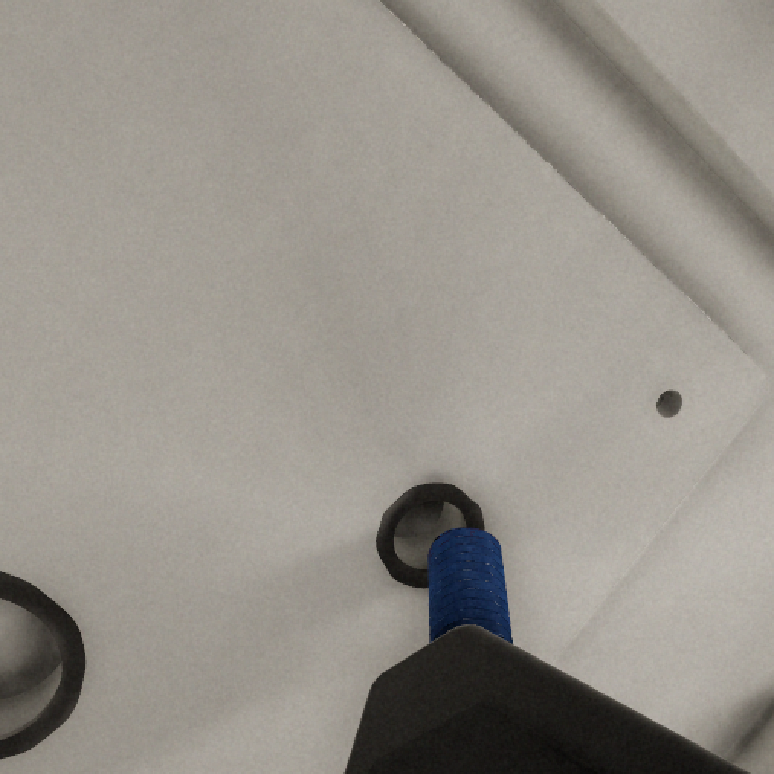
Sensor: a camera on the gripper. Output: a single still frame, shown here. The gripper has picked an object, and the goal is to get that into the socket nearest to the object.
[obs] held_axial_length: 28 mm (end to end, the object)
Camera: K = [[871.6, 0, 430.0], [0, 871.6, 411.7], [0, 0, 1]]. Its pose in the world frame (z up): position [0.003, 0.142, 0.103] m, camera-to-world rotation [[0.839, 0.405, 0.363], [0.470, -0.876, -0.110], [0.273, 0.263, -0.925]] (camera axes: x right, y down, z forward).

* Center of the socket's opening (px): (431, 537)
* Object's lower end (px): (464, 552)
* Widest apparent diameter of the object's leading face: 73 px
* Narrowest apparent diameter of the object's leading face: 56 px
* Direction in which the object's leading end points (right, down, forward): [-0.01, -0.52, 0.85]
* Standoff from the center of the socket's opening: 3.7 mm
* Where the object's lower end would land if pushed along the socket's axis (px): (454, 538)
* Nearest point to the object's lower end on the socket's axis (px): (441, 550)
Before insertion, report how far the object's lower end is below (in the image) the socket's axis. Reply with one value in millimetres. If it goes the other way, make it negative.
0.5
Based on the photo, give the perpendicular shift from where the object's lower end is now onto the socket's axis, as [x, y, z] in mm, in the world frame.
[-2.6, -0.8, 0.0]
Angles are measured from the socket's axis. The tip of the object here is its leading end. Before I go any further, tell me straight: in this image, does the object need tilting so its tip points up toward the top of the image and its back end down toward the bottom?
No
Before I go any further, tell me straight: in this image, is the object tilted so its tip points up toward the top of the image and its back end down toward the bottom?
Yes
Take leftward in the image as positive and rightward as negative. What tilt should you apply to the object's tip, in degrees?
14°
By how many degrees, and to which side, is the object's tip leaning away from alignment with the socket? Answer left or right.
14 degrees, right
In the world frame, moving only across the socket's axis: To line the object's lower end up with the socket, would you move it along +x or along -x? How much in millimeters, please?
-x, 2.6 mm
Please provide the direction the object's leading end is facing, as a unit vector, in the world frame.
[0.09, 0.36, -0.93]
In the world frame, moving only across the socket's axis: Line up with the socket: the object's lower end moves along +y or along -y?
-y
